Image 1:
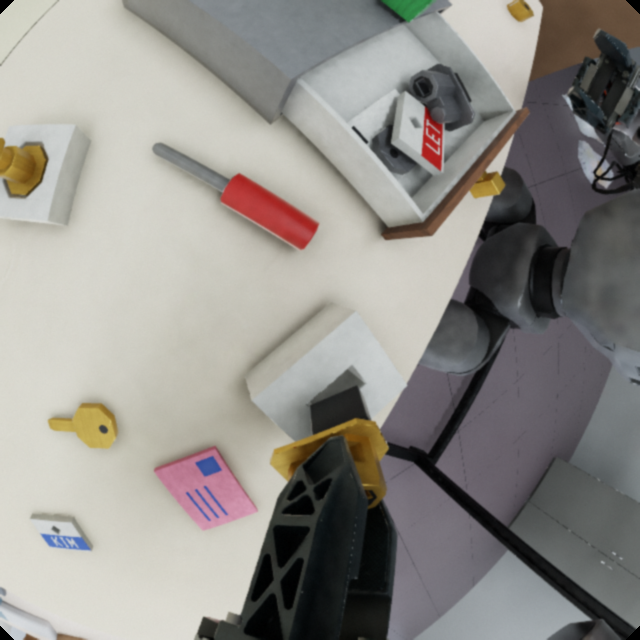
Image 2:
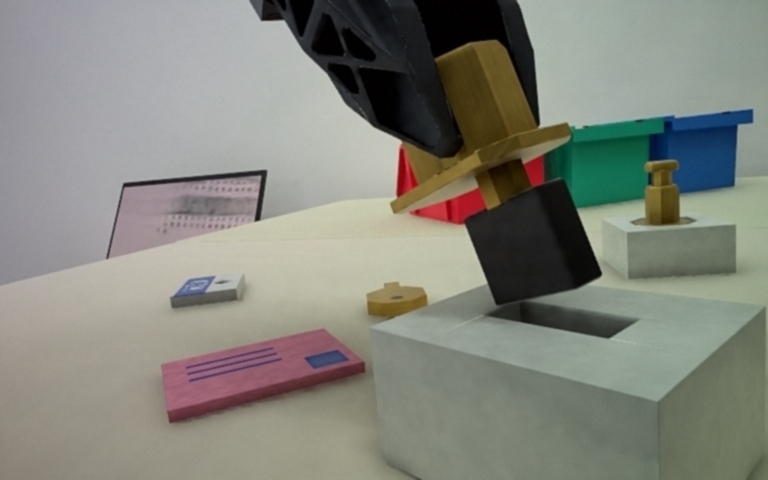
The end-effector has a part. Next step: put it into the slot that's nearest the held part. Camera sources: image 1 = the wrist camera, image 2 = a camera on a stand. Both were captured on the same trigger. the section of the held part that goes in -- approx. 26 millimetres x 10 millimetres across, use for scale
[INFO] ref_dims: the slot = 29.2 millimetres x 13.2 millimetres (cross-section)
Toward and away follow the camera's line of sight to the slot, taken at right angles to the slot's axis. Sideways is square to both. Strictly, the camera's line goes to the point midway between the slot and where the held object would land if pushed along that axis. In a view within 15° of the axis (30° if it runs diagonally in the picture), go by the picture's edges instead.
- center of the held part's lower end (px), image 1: (336, 401)
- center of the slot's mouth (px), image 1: (337, 393)
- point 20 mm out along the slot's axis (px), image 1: (353, 410)
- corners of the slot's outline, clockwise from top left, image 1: (306, 404), (352, 364), (366, 383), (322, 421)
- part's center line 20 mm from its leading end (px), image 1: (342, 429)
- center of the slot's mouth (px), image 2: (557, 316)
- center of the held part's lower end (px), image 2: (546, 292)
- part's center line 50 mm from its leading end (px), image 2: (467, 90)
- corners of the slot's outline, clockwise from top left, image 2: (484, 315), (518, 300), (638, 318), (608, 337)
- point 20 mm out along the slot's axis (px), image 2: (553, 228)
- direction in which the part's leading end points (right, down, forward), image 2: [0.35, 0.93, -0.06]
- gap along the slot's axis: 5.1 mm
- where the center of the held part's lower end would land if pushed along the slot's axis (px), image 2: (547, 314)
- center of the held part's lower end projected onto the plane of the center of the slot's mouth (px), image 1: (333, 396)

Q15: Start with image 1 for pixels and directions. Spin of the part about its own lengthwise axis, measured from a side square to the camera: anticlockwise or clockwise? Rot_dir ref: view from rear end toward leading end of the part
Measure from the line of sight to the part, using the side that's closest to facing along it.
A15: anticlockwise

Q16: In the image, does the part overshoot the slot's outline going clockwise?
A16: Yes.

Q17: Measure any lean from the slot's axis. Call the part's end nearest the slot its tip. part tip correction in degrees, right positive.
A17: -19.4

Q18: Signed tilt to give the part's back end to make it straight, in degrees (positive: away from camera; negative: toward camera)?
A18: -2.7°

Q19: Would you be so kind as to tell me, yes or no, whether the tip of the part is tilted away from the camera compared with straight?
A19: No
